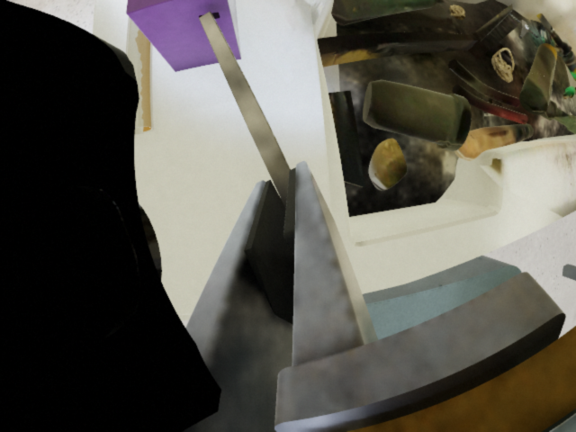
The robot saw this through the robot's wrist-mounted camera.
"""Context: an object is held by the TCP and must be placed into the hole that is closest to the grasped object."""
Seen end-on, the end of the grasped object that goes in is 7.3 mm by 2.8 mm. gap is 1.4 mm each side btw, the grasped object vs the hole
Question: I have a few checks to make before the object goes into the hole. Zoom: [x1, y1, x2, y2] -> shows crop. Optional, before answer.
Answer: [160, 0, 260, 100]
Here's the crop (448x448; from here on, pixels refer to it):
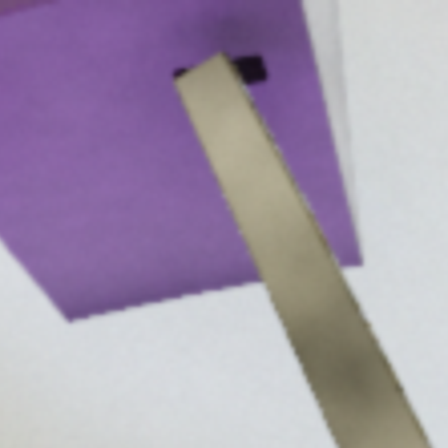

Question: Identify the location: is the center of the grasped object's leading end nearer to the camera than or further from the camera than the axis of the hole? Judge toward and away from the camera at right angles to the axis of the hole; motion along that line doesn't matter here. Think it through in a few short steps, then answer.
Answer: Leading end at [202, 70], hole at [220, 75]
Gap along the axis ≈ 5.8 mm
Pushed straight in, it lands at [200, 28]
Its miss has a component of 48.6 px nearer to the camera
Scale that way ≈ 5.28 px/mm
Offset = 48.6 / 5.28 = 9.2 mm
Answer: nearer

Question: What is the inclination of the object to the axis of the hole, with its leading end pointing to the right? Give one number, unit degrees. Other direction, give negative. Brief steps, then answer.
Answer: Leading end at [202, 70]
30 mm back along its center line: [308, 289]
If it were straight, that would be at [215, 318]
The difference has a component of 94.1 px to the right
At about 10.71 px/mm, that's 94.1 / 10.71 = 8.8 mm
Its rear end leans asin(8.8 / 30) = 17° that way, so its leading end points to the left
Answer: -17

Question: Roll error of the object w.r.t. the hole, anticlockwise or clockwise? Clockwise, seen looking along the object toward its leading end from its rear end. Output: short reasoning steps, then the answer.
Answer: Across its leading end, its midline runs from [176, 85] to [227, 55]
Matched to the hole, that would run from [174, 82] to [229, 58]
So it's rolled about 12° anticlockwise
Answer: anticlockwise
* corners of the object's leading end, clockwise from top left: [170, 79], [222, 49], [233, 61], [182, 91]
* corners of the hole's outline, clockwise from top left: [170, 71], [261, 53], [269, 80], [181, 97]
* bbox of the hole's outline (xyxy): [170, 53, 269, 97]
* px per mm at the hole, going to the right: 9.2
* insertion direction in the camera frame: [-0.13, -0.99, -0.10]
